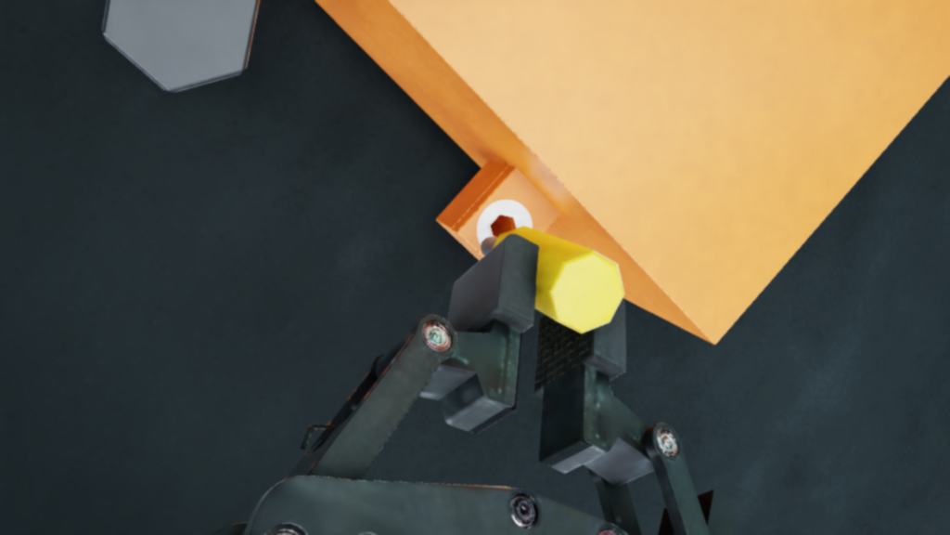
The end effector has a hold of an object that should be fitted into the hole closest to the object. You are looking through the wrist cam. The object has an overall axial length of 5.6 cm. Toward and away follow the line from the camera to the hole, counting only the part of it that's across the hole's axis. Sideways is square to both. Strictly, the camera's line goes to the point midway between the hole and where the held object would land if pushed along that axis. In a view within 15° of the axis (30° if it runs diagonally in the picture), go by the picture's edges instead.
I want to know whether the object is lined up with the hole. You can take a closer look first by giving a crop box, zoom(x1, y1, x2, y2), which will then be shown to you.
zoom(390, 150, 540, 300)
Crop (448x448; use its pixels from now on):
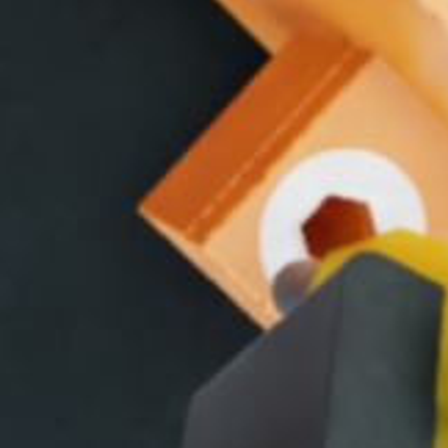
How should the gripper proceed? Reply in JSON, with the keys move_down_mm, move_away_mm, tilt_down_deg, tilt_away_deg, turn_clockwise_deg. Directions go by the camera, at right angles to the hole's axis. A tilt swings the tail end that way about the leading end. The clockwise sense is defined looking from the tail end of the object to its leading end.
{"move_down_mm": -5.6, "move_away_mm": 5.5, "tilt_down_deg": 2, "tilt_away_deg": 0, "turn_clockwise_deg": 0}
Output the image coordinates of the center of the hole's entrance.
[343, 236]
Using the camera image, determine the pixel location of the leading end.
[284, 282]
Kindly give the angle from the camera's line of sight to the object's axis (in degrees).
21.0 degrees
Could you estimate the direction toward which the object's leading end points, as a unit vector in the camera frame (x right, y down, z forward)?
[-0.31, -0.18, 0.93]
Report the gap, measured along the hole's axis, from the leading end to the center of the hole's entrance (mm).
7.1 mm
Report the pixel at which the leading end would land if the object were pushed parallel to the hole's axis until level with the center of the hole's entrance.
[258, 267]
